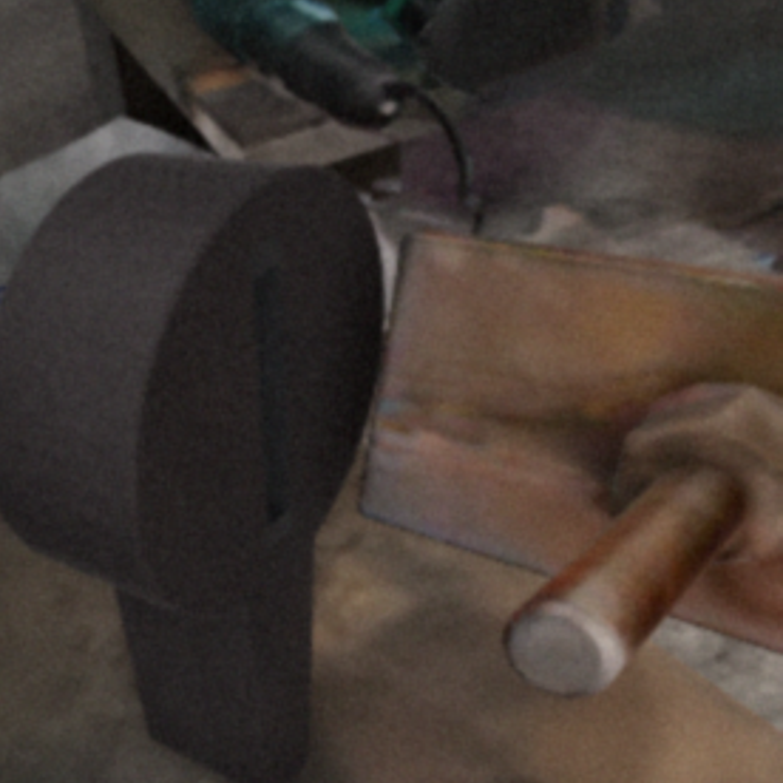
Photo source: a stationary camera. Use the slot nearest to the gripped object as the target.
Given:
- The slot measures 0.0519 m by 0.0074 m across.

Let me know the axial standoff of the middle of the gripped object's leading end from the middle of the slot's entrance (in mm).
17.1
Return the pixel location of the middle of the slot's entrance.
(273, 402)
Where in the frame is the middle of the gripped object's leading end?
(384, 377)
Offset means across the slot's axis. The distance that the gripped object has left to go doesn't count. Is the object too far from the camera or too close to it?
Too far from the camera, by 1.9 mm.
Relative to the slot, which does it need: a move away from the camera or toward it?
toward
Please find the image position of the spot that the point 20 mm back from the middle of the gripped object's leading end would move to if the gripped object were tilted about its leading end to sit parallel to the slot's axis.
(509, 403)
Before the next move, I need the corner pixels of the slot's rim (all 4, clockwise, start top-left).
(254, 279), (278, 261), (289, 508), (268, 528)
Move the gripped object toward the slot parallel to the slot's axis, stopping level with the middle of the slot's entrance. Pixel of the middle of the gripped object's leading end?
(291, 357)
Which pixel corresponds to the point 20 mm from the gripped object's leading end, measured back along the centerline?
(509, 406)
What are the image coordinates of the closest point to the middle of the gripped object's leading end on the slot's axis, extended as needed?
(365, 424)
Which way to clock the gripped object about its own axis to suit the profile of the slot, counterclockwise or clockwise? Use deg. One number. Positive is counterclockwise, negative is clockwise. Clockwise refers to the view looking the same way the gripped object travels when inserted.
13
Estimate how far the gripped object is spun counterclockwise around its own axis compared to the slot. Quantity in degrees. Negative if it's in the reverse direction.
-13
